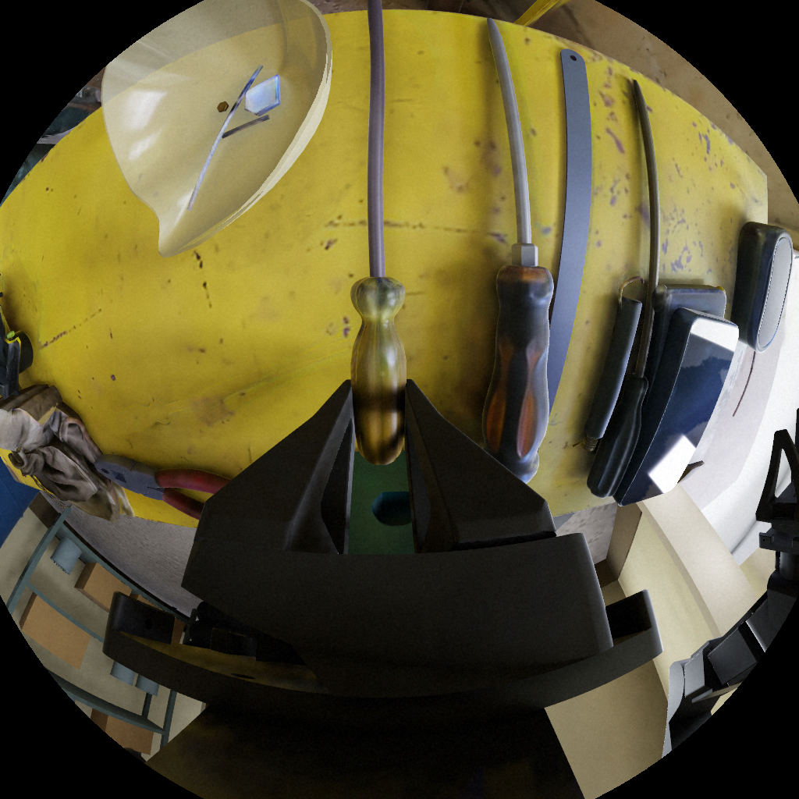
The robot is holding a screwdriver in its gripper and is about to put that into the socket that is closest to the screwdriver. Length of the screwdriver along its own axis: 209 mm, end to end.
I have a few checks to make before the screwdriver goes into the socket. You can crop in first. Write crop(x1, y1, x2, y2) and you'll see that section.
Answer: crop(190, 300, 520, 630)
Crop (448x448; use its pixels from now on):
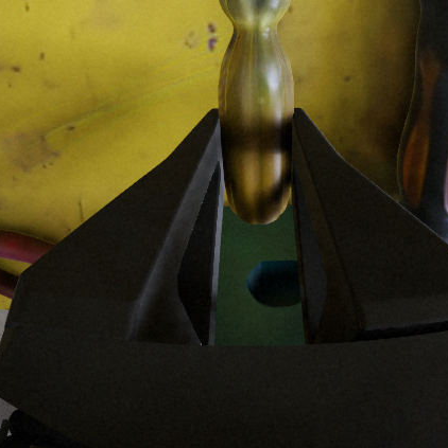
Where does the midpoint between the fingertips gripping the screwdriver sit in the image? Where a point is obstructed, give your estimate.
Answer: (256, 125)
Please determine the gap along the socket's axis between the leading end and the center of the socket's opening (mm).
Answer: 29.0
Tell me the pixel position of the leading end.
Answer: (259, 214)
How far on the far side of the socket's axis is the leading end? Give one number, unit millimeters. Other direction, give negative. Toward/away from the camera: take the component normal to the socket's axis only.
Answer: 2.8
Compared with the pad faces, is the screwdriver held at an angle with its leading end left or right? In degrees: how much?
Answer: 1 degree right
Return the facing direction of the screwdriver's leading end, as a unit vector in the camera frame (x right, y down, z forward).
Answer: [0.01, 0.90, 0.44]
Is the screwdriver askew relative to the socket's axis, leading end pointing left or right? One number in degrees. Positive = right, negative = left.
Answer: 0
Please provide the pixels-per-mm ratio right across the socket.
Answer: 2.9
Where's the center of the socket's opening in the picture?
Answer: (279, 281)
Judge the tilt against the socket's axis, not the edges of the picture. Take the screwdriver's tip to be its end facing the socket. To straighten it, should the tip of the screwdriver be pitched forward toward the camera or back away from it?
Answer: The tip should be pitched back away from the camera.
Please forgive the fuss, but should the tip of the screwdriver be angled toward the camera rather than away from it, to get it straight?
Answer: No
